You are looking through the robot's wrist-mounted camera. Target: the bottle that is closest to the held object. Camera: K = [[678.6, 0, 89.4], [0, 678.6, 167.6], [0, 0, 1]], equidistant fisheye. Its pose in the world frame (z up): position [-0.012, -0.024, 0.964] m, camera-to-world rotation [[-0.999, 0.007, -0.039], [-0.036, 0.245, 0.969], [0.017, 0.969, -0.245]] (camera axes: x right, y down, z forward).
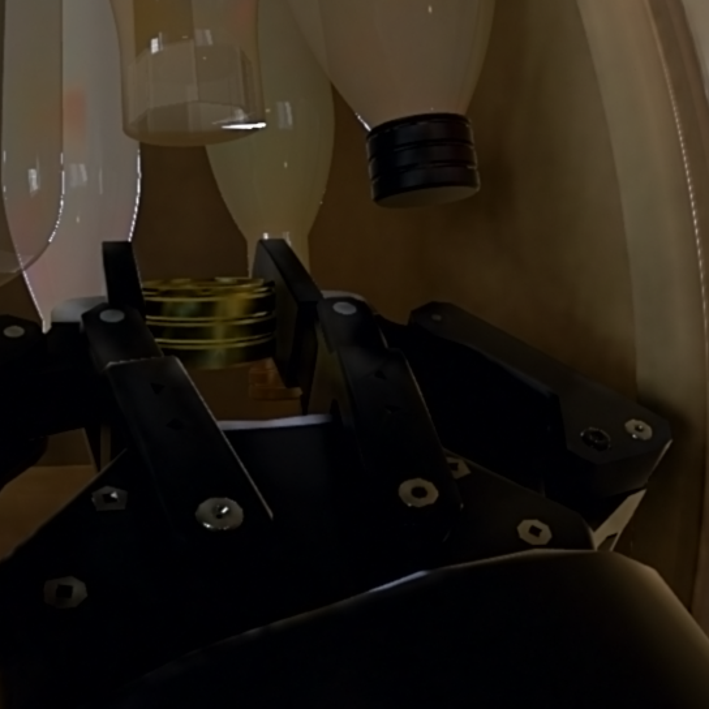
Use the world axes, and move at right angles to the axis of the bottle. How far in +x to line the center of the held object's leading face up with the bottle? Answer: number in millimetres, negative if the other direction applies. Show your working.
Move right ≈ -0.1 mm, along [-0.98, -0.20, 0.00]
Move away from the camera ≈ -14.8 mm, along [-0.20, 0.98, 0.00]
x: -0.1 × -0.98 + -14.8 × -0.2 = 3.1 mm
Final answer: 3.1

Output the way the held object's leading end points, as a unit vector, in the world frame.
[0.01, -0.14, -0.99]

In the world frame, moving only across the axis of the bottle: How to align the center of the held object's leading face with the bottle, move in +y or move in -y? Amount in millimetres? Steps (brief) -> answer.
Move right ≈ -0.1 mm, along [-0.98, -0.20, 0.00]
Move away from the camera ≈ -14.8 mm, along [-0.20, 0.98, 0.00]
y: -0.1 × -0.2 + -14.8 × 0.98 = -14.5 mm
Final answer: -y, 14.5 mm

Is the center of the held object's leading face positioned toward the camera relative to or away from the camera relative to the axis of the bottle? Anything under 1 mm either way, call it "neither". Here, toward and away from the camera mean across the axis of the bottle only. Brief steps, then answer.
Leading end at [202, 282], bottle at [194, 126]
Gap along the axis ≈ 33.6 mm
Pushed straight on, it lands at [195, 144]
Its miss has a component of 18.0 px away from the camera
Scale that way ≈ 1.22 px/mm
Offset = 18.0 / 1.22 = 14.8 mm
Final answer: Away

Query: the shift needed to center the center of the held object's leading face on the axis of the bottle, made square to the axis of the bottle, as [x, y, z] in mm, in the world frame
[3.1, -14.5, 0.0]

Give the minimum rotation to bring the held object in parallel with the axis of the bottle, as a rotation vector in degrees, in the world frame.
[8, 0, 0]

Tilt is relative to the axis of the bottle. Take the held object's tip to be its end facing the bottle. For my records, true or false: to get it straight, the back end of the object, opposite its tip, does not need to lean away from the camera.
True
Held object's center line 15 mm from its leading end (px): [203, 345]
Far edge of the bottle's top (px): [195, 146]
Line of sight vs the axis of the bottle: 73°
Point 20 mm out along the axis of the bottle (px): [199, 215]
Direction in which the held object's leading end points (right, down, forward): [-0.02, -0.99, 0.11]
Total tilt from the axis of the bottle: 8°
